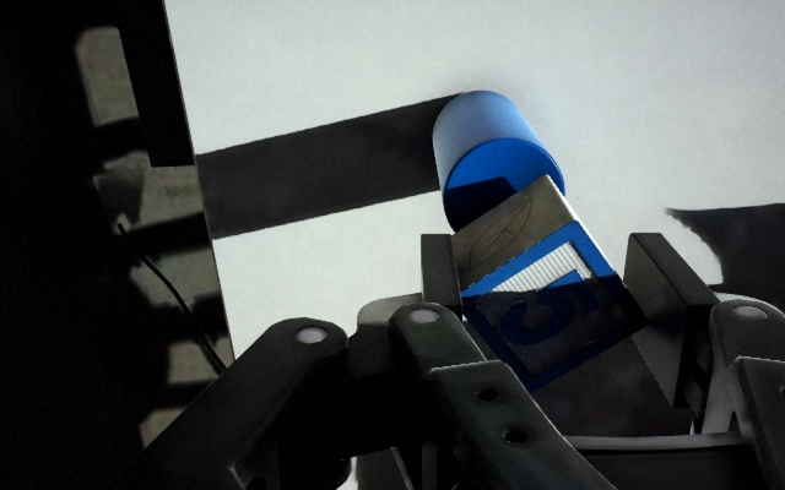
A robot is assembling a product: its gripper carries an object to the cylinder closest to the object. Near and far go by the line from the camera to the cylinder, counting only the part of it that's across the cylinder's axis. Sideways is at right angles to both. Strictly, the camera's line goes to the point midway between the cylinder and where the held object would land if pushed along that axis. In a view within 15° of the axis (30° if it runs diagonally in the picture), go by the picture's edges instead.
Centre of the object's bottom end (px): (526, 253)
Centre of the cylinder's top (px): (504, 198)
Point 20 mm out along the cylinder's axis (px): (515, 228)
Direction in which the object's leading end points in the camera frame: [0.00, -0.39, 0.92]
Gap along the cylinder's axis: 5 mm
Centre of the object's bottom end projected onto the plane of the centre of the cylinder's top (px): (523, 245)
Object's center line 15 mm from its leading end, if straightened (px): (536, 280)
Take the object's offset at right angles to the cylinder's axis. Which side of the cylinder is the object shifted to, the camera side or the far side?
The far side, 13 mm.
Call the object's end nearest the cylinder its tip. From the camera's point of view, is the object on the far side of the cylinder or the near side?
The far side
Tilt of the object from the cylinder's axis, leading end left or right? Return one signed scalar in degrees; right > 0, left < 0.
-1
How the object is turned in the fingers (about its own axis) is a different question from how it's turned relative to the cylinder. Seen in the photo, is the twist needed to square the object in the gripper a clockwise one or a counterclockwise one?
It's a clockwise twist.
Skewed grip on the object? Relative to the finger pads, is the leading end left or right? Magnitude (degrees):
0°
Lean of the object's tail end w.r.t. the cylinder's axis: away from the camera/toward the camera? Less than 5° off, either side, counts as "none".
none
